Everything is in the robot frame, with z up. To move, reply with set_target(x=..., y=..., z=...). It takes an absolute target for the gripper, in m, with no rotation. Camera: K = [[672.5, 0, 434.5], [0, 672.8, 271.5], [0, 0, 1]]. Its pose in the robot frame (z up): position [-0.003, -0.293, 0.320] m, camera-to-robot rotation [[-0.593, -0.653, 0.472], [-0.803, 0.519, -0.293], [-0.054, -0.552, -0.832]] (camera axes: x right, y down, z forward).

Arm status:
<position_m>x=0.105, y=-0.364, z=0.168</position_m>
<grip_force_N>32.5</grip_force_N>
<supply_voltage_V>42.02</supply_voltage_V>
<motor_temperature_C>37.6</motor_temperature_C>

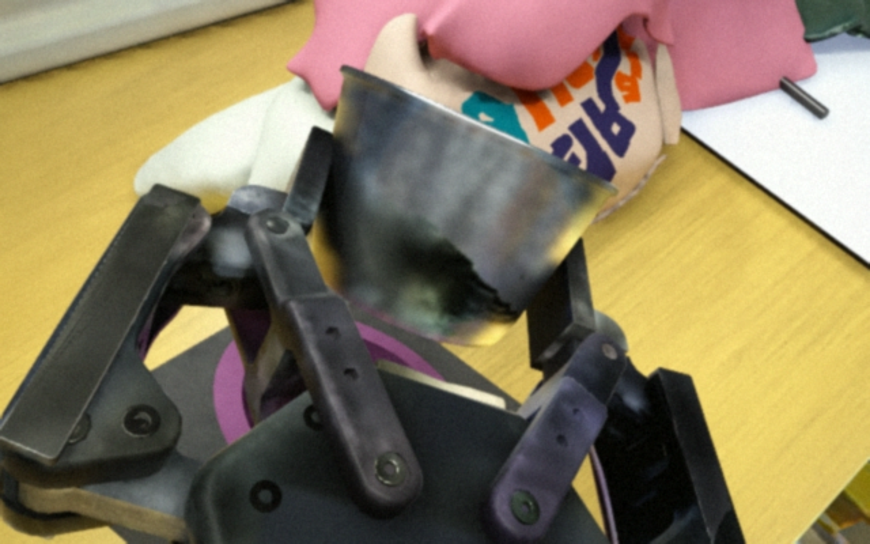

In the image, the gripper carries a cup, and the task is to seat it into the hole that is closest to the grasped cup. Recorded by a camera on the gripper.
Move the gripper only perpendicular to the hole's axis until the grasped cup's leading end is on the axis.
set_target(x=0.101, y=-0.365, z=0.167)
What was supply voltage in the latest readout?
42.02 V
